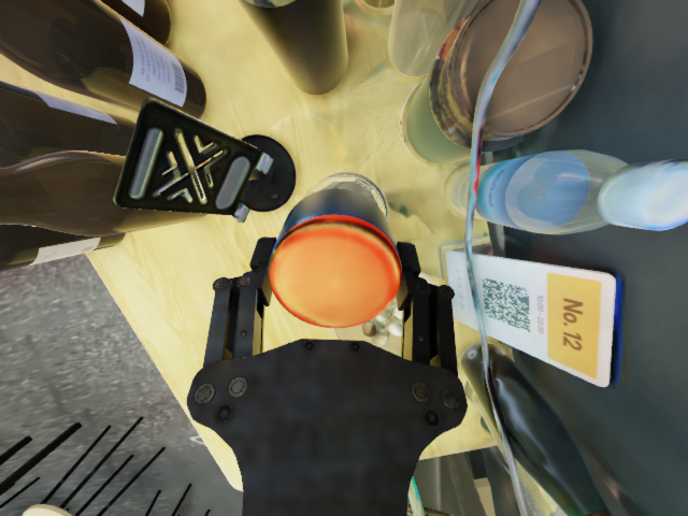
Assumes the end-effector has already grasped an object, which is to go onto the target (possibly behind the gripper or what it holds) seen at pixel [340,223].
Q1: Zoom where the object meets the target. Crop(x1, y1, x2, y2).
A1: crop(230, 150, 430, 350)
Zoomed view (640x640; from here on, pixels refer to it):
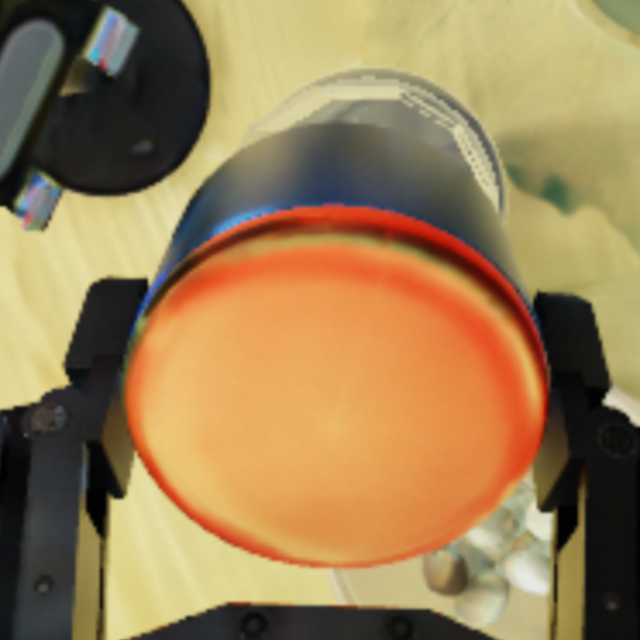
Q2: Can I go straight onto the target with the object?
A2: Not yet. Swing the object's rear end 4.7° left and 15.0° up in the image, pivoting on its leading end. Move the object 1 mm right and 9 mm up in the image. Then slide it straight on.
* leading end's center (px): (342, 290)
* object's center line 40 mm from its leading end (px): (336, 419)
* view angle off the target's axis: 9.4°
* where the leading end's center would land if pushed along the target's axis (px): (347, 280)
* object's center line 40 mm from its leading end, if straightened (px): (310, 351)
